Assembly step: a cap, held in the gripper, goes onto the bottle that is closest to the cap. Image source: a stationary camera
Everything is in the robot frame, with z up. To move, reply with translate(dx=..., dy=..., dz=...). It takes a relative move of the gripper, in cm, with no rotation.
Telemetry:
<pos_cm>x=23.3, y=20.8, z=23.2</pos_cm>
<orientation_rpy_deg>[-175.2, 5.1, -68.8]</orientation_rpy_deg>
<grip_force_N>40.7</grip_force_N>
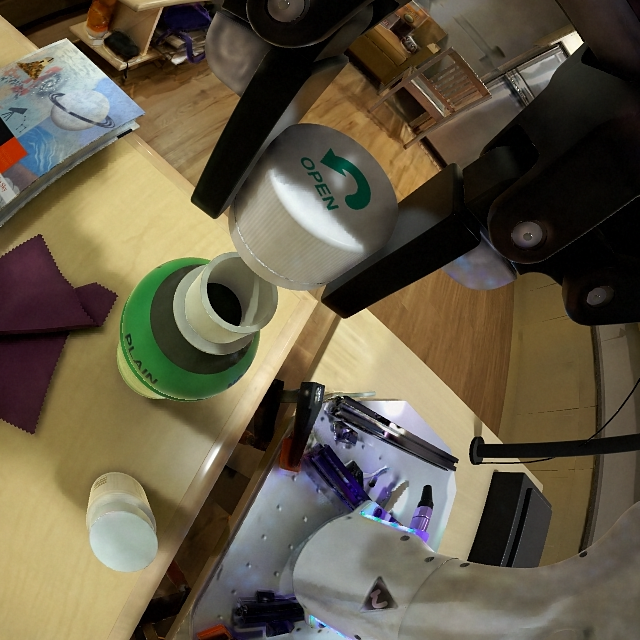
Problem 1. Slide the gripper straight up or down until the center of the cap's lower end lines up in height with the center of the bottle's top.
translate(dx=0.0, dy=0.0, dz=-2.7)

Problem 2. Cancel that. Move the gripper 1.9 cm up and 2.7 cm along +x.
translate(dx=2.7, dy=0.0, dz=1.9)
